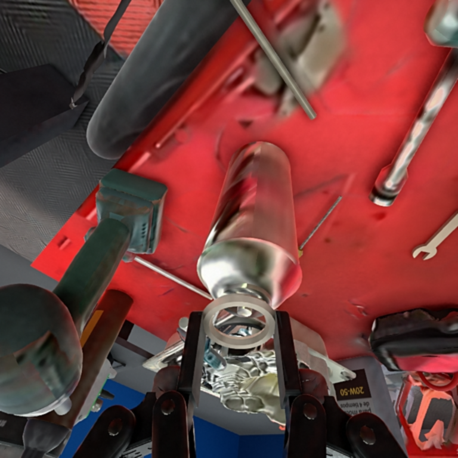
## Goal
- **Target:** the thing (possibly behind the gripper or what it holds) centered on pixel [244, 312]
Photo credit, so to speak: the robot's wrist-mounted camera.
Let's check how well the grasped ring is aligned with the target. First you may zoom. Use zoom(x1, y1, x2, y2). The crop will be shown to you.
zoom(180, 260, 280, 360)
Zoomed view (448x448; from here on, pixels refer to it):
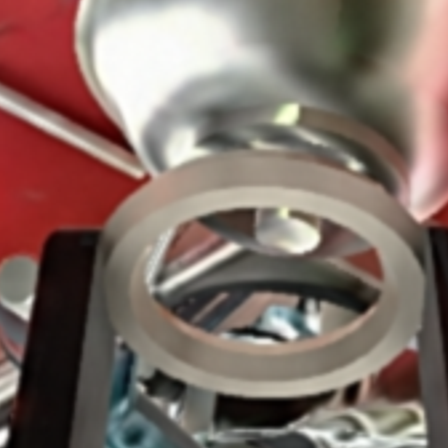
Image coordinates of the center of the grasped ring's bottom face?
(264, 261)
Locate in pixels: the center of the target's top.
(286, 235)
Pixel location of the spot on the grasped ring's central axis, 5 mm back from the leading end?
(263, 296)
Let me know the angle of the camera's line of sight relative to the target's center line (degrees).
59
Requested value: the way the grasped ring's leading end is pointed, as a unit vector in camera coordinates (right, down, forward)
[0.05, -0.52, 0.85]
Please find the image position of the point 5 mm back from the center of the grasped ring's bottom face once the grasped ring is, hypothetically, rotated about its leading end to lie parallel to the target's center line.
(259, 299)
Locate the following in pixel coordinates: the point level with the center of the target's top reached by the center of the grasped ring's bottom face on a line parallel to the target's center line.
(267, 234)
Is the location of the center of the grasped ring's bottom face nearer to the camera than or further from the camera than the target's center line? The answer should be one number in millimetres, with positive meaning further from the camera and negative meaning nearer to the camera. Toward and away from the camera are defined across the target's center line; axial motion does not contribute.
0.5
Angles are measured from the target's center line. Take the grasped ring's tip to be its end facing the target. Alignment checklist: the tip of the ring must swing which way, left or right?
right
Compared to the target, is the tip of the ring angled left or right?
Left.
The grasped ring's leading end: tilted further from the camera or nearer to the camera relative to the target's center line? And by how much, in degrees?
9° further
